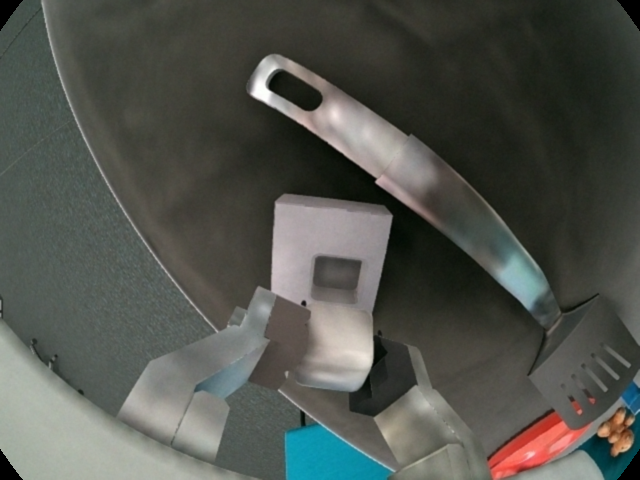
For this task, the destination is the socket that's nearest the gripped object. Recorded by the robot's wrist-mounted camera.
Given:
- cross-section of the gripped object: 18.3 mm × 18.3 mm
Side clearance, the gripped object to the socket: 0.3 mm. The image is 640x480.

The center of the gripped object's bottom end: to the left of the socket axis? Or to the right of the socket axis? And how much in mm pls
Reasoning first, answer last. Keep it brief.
Leading end at (335, 322), socket at (337, 281)
Gap along the axis ≈ 25.4 mm
Pushed straight in, it lands at (336, 280)
Its miss has a component of 1.0 px to the left
Scale that way ≈ 2.71 px/mm
Offset = 1.0 / 2.71 = 0.4 mm
Answer: Left, 0.4 mm
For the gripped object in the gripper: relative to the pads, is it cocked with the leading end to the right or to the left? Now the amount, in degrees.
0 degrees
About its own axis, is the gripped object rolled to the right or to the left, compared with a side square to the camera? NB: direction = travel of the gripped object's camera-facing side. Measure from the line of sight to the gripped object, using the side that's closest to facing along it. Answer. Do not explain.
Right
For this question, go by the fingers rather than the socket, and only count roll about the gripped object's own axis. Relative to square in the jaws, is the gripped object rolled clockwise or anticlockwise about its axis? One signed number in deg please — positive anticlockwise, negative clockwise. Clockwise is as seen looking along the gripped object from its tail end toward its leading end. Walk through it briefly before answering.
Across its leading end, its midline runs from (305, 317) to (366, 325)
Square in the fingers, that would run from (307, 310) to (362, 331)
So it's rolled about 21° anticlockwise
Answer: 21
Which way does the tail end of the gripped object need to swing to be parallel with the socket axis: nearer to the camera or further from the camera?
Nearer
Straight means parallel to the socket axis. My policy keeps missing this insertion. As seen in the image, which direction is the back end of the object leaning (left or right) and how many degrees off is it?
Left, 4 degrees
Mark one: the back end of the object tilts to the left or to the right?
left
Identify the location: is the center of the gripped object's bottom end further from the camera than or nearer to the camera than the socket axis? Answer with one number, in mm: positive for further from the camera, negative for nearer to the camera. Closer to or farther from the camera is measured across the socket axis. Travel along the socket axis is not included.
-0.3
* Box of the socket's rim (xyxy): [309, 254, 367, 305]
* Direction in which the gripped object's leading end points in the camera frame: [0.12, -0.55, 0.82]
